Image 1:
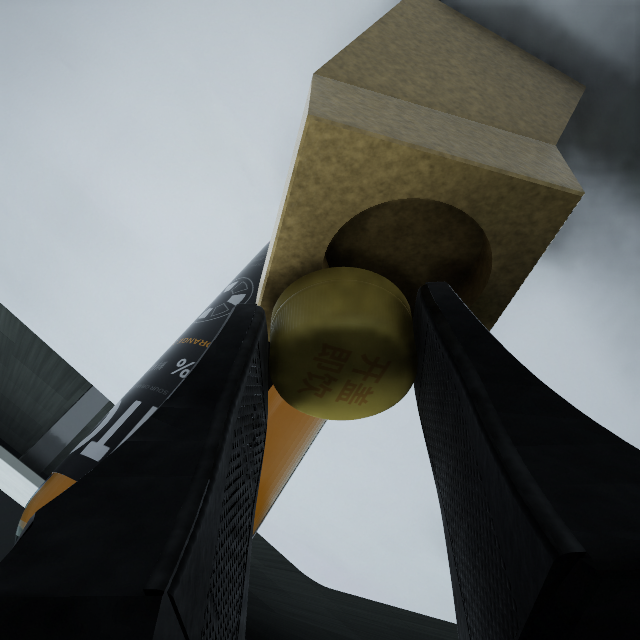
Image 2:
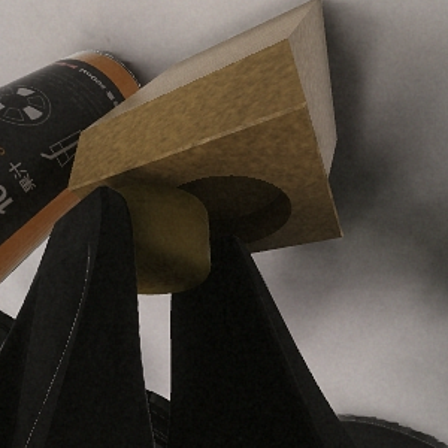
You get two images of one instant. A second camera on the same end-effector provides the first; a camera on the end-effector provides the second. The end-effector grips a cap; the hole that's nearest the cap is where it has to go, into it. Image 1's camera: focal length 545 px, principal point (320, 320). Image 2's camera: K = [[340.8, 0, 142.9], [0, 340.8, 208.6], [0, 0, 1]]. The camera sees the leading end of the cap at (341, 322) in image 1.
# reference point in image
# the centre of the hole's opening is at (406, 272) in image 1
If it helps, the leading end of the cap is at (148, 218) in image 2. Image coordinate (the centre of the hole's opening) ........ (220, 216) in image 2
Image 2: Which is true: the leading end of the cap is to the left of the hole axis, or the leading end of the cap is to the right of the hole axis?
Left

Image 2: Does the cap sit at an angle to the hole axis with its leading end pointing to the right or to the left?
Left

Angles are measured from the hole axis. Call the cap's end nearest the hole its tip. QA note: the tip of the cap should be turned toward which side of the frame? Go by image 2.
Right
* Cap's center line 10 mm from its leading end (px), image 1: (342, 354)
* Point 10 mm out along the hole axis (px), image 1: (410, 304)
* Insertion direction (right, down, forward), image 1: [0.04, -0.68, 0.73]
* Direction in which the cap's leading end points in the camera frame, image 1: [0.00, -0.66, 0.75]
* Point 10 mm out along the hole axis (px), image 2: (223, 251)
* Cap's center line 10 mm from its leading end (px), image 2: (148, 252)
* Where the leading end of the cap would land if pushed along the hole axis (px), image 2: (148, 215)
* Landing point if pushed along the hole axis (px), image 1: (341, 319)
